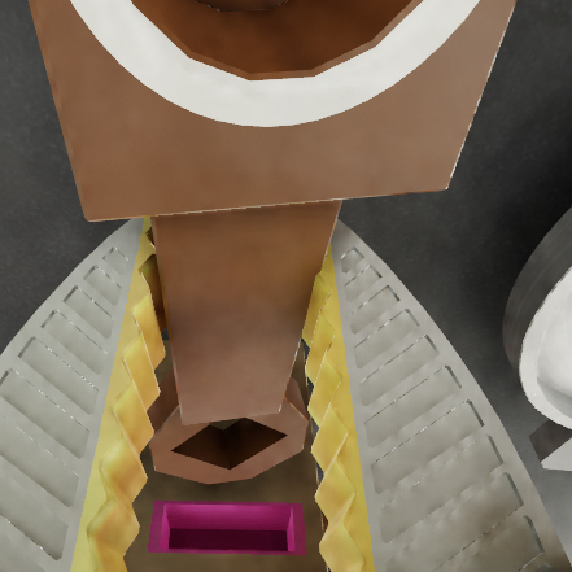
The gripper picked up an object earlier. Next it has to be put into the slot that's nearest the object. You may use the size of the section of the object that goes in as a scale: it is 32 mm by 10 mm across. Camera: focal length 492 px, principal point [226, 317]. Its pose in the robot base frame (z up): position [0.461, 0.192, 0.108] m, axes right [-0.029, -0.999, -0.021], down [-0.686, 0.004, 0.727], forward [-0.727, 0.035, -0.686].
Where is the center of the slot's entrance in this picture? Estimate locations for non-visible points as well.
[227, 526]
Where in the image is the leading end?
[226, 461]
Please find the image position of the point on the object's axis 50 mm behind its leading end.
[225, 316]
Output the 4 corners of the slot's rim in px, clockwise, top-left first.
[164, 503], [292, 506], [295, 551], [159, 548]
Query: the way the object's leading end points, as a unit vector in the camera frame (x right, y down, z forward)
[0.00, 0.68, 0.73]
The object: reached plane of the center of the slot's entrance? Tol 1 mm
No
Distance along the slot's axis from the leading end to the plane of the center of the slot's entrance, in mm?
17.8 mm
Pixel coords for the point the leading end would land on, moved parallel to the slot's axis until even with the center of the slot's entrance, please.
[227, 493]
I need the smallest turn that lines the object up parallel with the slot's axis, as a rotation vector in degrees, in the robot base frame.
[0, 0, 0]
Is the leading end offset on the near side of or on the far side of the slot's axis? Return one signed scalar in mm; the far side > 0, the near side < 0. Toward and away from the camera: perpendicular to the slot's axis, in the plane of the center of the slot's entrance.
8.5
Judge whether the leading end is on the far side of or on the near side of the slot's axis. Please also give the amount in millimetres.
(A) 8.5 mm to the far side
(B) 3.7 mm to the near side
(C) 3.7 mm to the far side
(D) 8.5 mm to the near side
A
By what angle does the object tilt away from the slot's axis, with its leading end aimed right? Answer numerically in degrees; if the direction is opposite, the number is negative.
0
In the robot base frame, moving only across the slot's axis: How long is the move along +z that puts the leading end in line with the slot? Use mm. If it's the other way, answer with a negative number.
8.5
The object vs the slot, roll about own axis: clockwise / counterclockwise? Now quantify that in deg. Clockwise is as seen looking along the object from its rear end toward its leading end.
Counterclockwise, 10°
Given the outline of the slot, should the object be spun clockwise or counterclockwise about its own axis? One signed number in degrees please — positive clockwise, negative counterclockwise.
10
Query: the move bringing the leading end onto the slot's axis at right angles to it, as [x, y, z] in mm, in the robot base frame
[0.0, -0.3, 8.5]
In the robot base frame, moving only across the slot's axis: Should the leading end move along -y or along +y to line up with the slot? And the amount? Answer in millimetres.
-y, 0.3 mm
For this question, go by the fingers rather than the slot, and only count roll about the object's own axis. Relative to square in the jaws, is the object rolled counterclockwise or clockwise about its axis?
Counterclockwise
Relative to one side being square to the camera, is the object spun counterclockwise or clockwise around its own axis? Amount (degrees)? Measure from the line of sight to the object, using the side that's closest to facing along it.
Counterclockwise, 8°
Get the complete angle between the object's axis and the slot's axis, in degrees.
0°
